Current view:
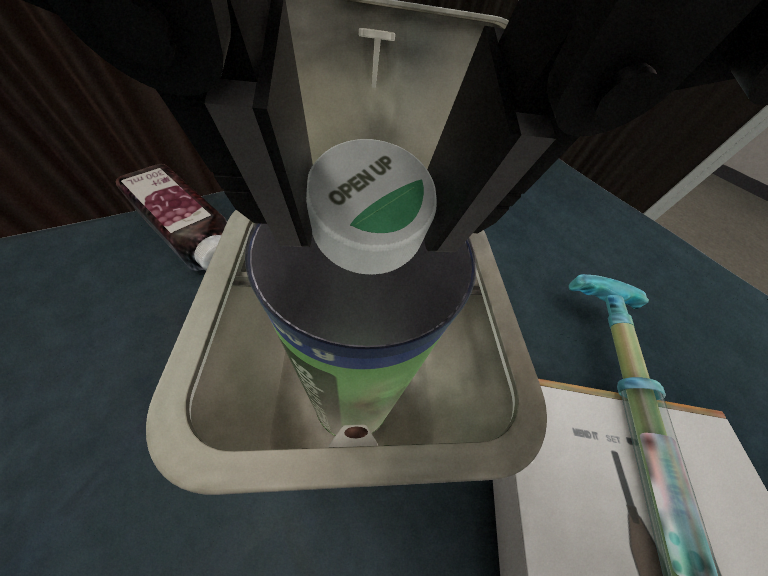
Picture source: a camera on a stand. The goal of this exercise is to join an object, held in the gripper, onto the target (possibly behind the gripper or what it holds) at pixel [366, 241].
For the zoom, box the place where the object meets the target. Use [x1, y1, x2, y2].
[130, 20, 530, 420]
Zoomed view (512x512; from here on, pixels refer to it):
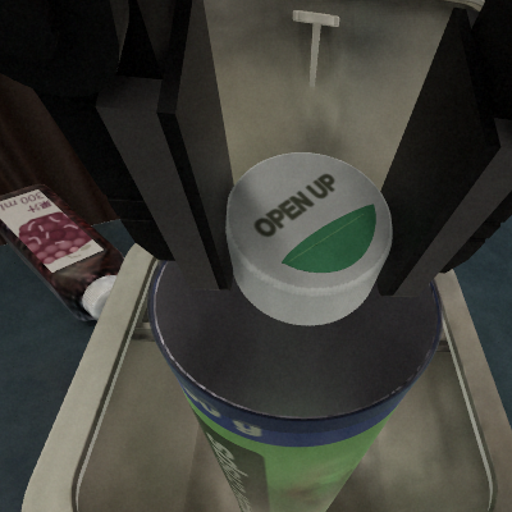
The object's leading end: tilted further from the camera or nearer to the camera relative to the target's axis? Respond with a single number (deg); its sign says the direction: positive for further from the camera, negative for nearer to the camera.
16
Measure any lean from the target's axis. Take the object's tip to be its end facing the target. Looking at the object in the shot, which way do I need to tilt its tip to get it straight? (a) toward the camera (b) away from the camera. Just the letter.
a
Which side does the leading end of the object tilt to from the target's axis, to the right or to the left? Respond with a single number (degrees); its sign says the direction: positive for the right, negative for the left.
-2
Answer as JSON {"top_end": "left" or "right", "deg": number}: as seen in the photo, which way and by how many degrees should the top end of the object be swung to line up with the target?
{"top_end": "left", "deg": 2}
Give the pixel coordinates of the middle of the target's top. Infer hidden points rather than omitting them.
(302, 283)
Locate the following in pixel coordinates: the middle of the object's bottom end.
(305, 259)
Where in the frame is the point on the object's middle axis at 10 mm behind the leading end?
(309, 229)
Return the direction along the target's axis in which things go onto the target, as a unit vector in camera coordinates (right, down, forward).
[-0.11, 0.57, 0.82]
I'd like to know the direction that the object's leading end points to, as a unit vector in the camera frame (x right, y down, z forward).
[-0.13, 0.32, 0.94]
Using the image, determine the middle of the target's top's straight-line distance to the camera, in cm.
8.1 cm
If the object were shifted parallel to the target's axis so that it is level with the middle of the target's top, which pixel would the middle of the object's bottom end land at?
(303, 283)
